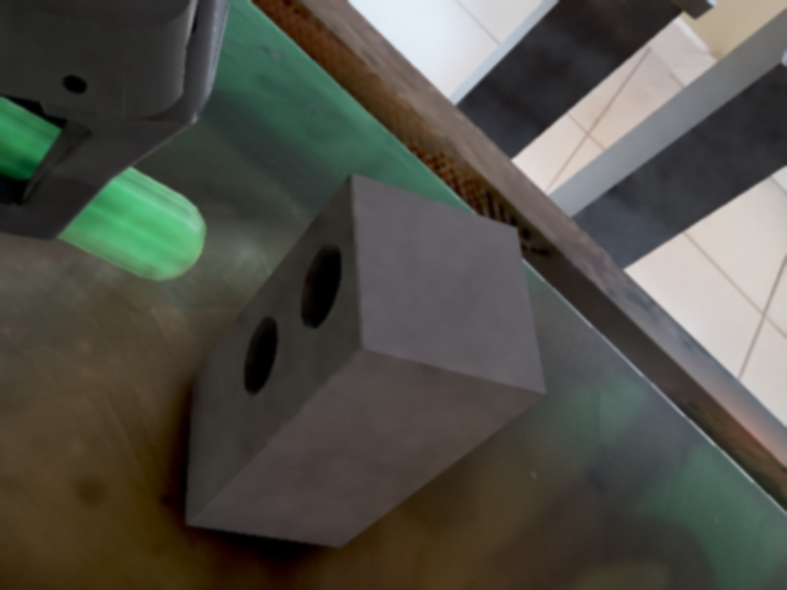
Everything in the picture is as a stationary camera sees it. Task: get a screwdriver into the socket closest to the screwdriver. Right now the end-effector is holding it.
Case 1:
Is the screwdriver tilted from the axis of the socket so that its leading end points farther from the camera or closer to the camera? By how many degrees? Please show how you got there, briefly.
If it were straight, the screwdriver would be seen about 75° from end-on
It's seen about 64° from end-on
Its back end leans 75 - 64 = 11° closer to the camera, so its leading end points farther from the camera
Final answer: farther, 11°
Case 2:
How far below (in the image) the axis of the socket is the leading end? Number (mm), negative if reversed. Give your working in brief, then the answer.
Leading end at (193, 252), socket at (320, 286)
Gap along the axis ≈ 30.5 mm
Pushed straight in, it lands at (319, 286)
Its miss has a component of 1.3 px down in the image
Scale that way ≈ 4.34 px/mm
Offset = 1.3 / 4.34 = 0.3 mm
Final answer: 0.3
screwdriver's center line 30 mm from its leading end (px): (70, 189)
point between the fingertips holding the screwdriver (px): (35, 184)
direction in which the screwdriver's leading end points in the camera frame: [0.70, 0.39, 0.60]
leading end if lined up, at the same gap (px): (194, 251)
